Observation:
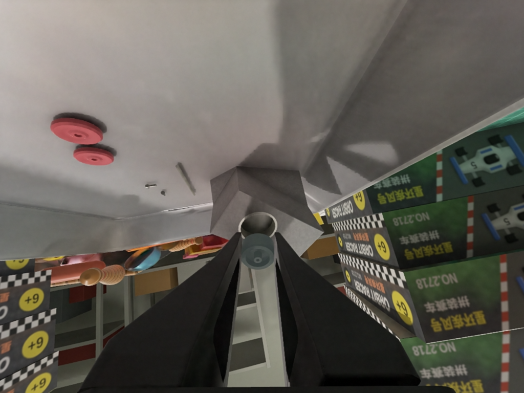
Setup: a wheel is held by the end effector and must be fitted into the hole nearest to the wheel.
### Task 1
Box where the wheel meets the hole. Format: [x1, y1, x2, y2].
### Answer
[220, 180, 320, 280]
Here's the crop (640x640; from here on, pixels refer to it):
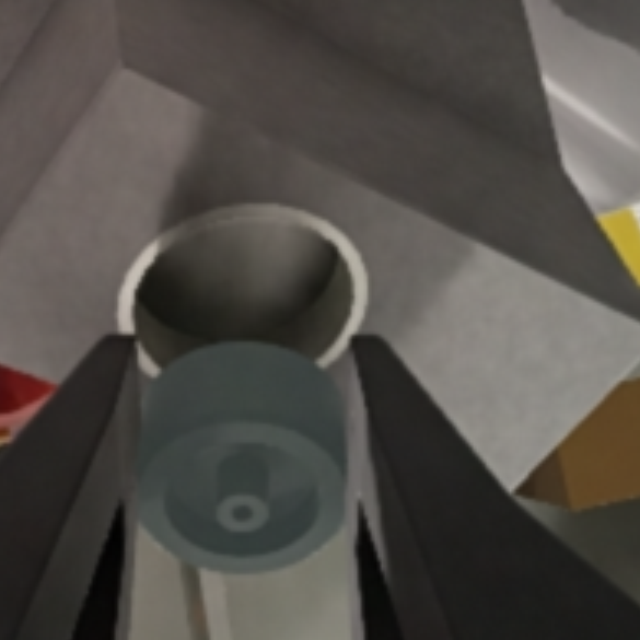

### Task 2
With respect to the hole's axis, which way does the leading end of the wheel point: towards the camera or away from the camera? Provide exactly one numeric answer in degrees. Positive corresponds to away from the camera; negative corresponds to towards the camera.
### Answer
4

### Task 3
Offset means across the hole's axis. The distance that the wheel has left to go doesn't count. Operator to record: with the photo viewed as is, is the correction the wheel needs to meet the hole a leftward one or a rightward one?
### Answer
Rightward

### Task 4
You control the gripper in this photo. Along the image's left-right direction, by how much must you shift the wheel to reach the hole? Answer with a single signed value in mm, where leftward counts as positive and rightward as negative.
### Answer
-2.2 mm

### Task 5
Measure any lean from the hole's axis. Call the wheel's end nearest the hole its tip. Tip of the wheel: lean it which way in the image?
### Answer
Left

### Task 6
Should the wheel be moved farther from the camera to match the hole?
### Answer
No

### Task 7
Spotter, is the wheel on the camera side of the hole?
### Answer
No

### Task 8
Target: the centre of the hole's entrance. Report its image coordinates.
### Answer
[244, 306]

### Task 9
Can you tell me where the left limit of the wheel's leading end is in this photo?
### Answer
[140, 430]

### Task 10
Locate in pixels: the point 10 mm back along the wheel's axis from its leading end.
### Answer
[242, 493]

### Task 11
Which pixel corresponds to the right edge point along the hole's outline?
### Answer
[354, 284]

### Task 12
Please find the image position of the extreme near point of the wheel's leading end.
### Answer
[227, 336]

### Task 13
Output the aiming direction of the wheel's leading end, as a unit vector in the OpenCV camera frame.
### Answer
[-0.01, -0.47, 0.88]

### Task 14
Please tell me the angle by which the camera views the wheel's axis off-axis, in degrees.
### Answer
43 deg

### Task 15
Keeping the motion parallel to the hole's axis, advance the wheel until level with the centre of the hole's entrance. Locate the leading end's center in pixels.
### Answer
[239, 399]

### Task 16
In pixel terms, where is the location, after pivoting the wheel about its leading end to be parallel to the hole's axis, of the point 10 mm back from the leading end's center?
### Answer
[257, 495]
